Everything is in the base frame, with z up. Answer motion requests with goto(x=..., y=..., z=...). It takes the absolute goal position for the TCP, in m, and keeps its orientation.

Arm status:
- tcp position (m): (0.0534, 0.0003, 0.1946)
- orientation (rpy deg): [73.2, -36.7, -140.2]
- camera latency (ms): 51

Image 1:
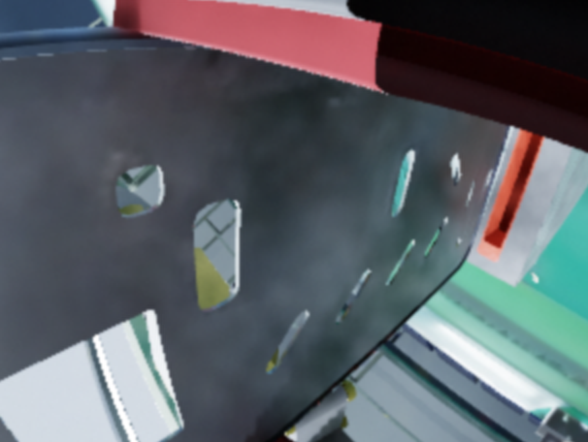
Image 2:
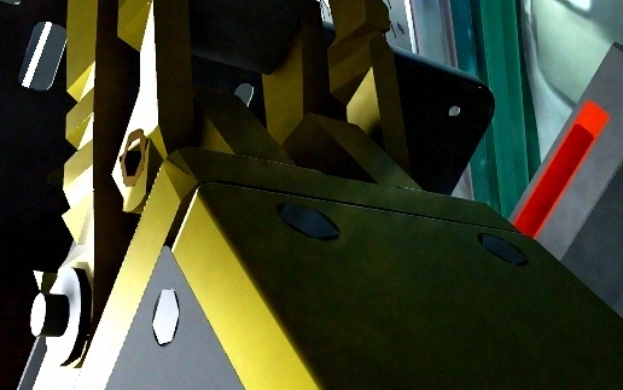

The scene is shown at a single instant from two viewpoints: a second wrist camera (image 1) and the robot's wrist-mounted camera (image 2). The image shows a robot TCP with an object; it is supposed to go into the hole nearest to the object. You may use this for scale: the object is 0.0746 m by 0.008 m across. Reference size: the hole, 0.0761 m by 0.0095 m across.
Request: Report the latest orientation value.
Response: [73.2, -36.7, -140.2]
